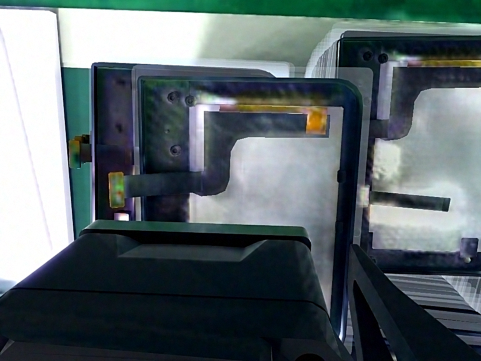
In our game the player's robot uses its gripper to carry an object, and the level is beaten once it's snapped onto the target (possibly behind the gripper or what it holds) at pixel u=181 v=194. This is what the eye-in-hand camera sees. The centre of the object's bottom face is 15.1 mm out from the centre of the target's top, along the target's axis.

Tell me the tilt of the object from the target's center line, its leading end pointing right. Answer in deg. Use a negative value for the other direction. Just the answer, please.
-1
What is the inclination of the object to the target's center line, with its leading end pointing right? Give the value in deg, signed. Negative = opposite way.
-1
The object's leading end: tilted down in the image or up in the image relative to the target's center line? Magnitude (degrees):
Up, 1 degree
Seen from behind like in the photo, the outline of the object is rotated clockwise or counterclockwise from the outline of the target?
counterclockwise
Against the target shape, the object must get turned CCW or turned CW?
CW
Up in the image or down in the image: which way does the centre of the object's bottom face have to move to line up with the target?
Up
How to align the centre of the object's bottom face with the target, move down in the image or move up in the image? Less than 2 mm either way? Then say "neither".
Up
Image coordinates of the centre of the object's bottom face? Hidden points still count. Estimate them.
(246, 217)
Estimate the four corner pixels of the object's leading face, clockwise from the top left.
(131, 64), (373, 67), (351, 356), (139, 344)
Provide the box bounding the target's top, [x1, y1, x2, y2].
[90, 61, 285, 318]
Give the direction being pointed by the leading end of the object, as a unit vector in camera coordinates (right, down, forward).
[0.07, -0.18, 0.98]
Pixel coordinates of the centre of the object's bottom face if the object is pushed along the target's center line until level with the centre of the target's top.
(248, 209)
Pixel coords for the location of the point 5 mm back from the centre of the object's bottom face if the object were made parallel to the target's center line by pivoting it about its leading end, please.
(245, 220)
